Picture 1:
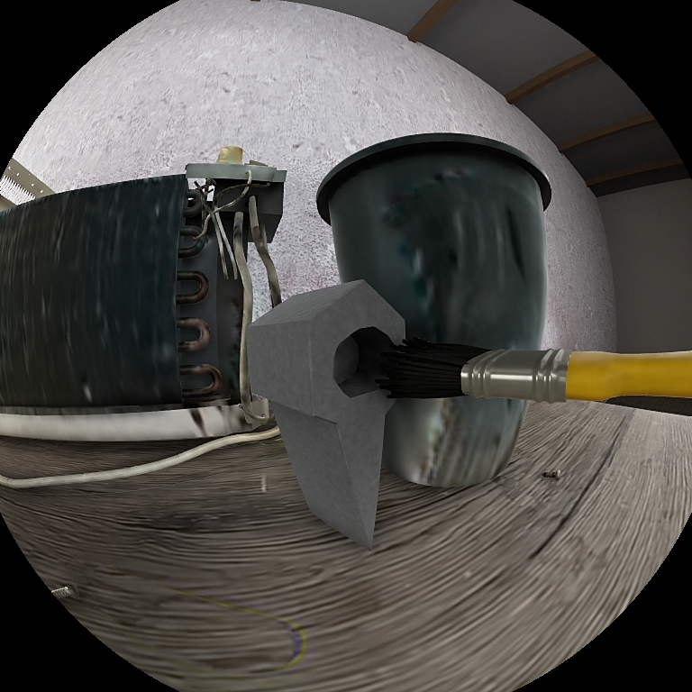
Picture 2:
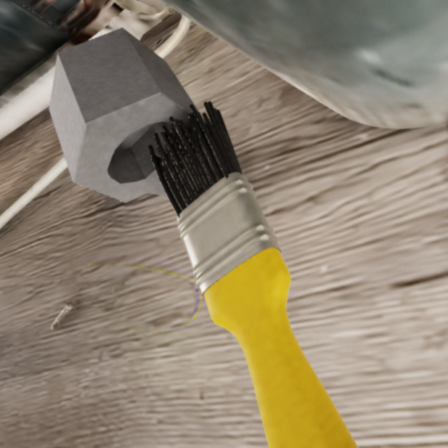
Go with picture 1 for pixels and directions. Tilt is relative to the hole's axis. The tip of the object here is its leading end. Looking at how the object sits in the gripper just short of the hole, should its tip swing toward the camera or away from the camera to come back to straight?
Its tip should swing 6.3° toward the camera.

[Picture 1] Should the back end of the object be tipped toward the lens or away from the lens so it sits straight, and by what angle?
Away from the lens, 6.3°

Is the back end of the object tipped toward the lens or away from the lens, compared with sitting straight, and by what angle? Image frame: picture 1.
Toward the lens, 6.3°

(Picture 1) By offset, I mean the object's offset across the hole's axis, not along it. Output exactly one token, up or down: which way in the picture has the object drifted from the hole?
down

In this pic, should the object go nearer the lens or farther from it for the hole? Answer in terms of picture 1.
Nearer
